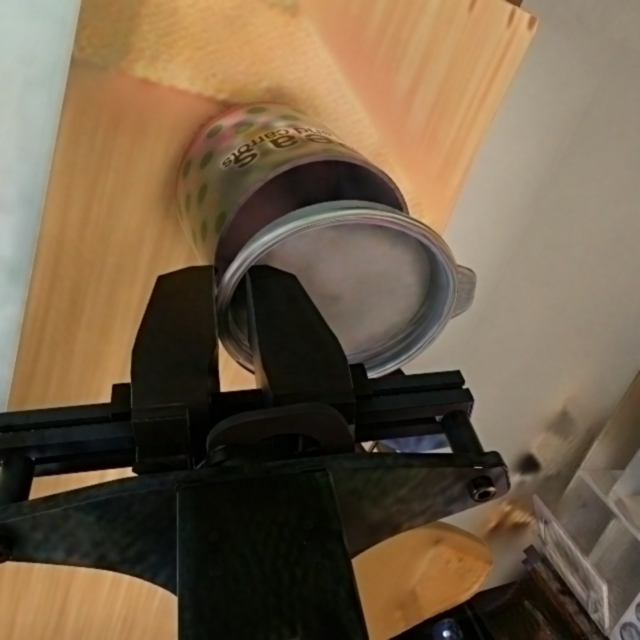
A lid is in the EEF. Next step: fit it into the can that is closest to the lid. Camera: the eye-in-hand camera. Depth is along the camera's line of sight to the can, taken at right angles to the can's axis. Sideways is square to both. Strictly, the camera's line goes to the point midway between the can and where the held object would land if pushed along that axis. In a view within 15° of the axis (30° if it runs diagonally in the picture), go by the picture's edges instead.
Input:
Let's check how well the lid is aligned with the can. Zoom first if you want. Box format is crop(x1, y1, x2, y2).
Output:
crop(140, 90, 500, 450)
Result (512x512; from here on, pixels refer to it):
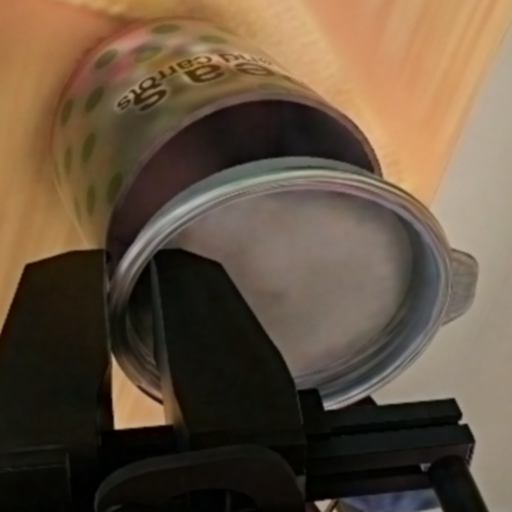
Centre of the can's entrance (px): (252, 238)
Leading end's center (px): (275, 281)
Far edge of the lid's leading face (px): (343, 360)
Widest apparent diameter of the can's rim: 285 px
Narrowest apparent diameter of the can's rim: 233 px
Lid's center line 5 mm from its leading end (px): (280, 300)

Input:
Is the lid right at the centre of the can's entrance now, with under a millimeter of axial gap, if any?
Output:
No
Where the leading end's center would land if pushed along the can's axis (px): (236, 233)
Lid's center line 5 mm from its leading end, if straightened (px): (285, 294)
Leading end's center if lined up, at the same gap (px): (291, 286)

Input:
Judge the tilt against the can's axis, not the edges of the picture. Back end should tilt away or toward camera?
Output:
toward

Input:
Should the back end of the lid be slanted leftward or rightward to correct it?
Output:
It should be slanted rightward.

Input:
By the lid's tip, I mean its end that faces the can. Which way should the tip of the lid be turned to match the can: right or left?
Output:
Left

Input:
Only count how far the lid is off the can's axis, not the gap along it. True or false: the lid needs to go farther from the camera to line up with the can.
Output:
True
